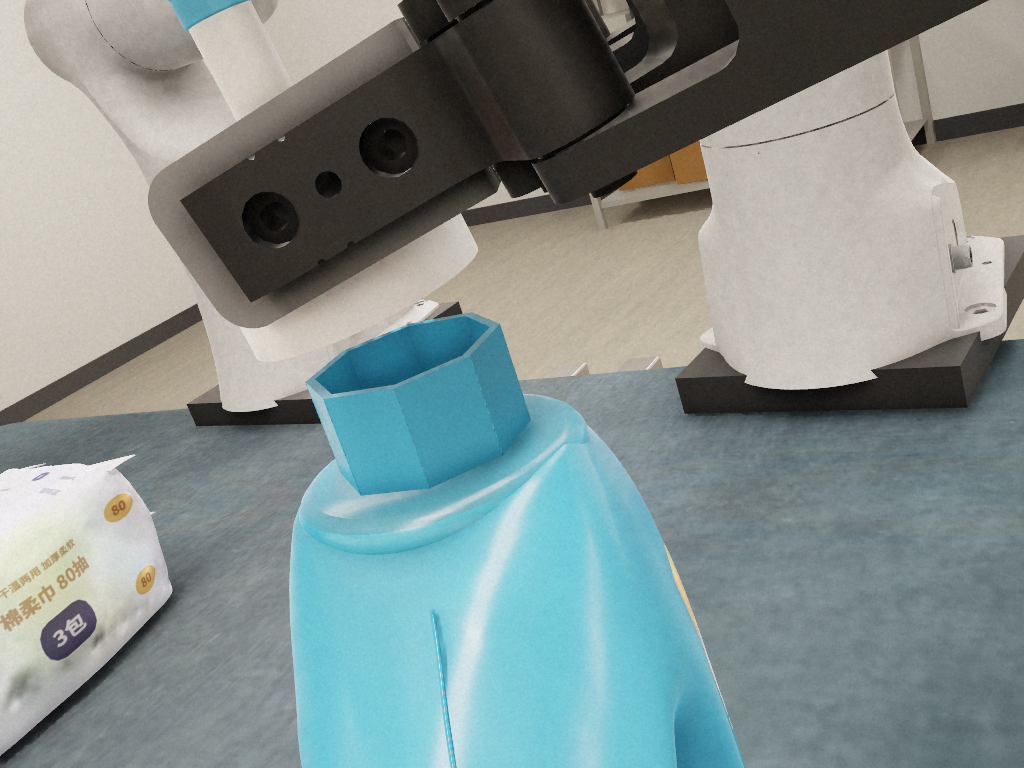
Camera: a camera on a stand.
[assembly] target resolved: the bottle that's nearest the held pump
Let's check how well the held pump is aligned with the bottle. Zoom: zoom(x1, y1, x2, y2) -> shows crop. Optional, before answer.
zoom(70, 0, 620, 550)
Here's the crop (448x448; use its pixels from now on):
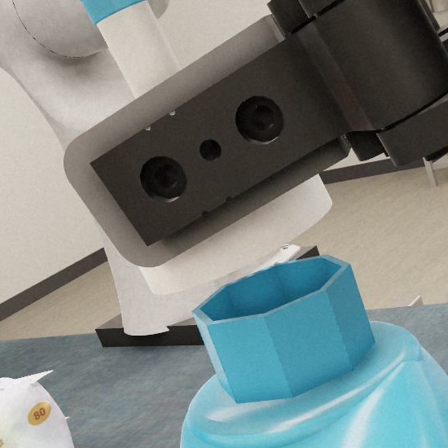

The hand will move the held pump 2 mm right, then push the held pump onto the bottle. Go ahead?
No. Swing the held pump's top 7° right, pivoting on its lower end. Then make that move, and push it straight on.
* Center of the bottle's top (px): (270, 287)
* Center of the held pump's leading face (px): (242, 244)
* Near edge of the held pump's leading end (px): (248, 264)
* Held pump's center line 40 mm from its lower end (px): (131, 30)
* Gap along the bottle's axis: 9 mm
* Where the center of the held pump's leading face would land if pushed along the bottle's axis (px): (258, 290)
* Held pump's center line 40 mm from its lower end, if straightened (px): (158, 18)
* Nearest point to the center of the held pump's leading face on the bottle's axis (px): (253, 241)
